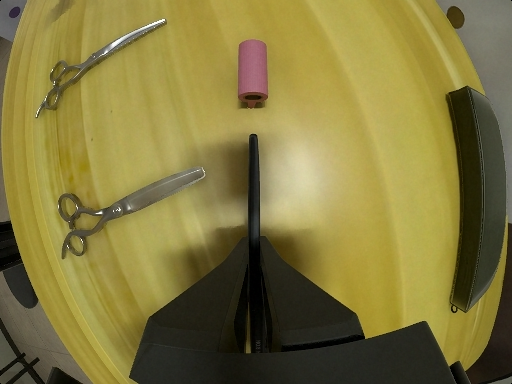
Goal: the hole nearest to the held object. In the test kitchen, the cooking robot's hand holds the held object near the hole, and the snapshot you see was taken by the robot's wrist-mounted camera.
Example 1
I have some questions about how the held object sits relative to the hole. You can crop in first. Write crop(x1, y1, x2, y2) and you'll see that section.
crop(160, 40, 310, 190)
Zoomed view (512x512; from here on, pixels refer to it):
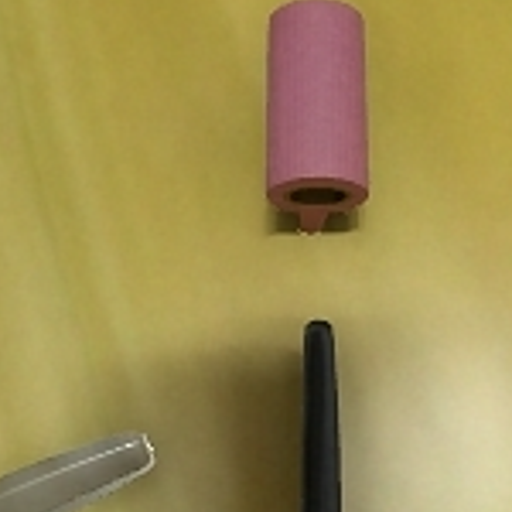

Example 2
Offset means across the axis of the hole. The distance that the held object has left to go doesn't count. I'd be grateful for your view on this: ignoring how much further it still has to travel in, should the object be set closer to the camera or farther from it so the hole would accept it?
farther

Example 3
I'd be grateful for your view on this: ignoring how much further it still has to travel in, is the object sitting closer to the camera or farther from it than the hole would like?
closer
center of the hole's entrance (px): (317, 196)
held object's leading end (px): (318, 319)
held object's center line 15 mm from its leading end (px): (318, 414)
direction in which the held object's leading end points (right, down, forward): [0.00, -1.00, -0.04]
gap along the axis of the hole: 24 mm
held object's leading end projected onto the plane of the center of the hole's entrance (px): (317, 178)
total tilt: 1°
